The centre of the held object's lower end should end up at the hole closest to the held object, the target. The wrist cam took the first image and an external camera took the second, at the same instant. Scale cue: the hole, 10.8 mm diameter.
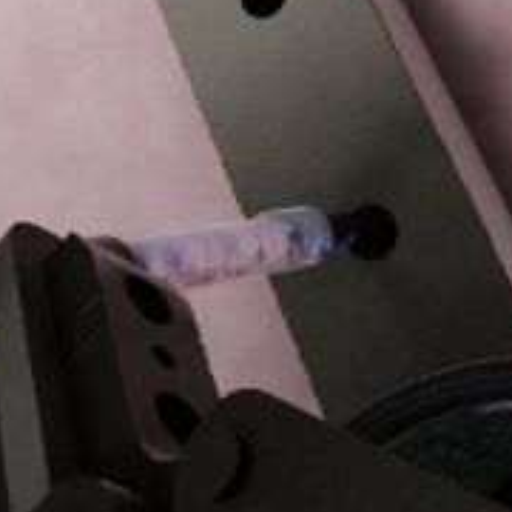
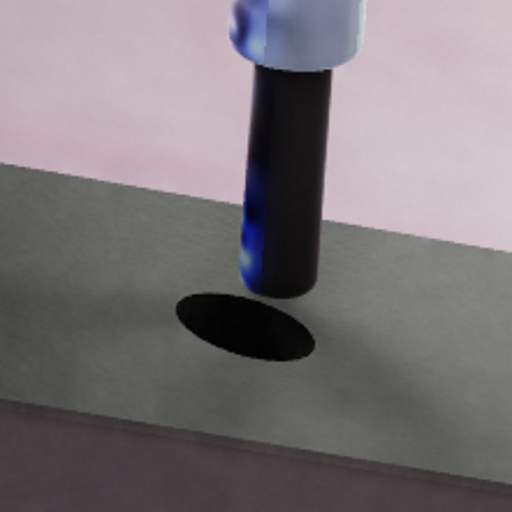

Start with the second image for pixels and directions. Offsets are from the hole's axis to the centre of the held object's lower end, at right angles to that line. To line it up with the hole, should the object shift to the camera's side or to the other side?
the camera's side

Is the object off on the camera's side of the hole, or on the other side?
the other side

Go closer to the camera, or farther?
Closer.

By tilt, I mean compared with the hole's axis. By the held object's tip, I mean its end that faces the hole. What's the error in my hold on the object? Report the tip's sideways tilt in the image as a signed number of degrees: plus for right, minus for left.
12°

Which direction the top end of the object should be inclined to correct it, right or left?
It should be inclined to the right.

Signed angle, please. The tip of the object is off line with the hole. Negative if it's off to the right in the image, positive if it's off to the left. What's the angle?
-12°

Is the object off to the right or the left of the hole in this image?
The right

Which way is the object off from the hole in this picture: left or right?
right

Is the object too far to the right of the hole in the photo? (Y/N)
Y
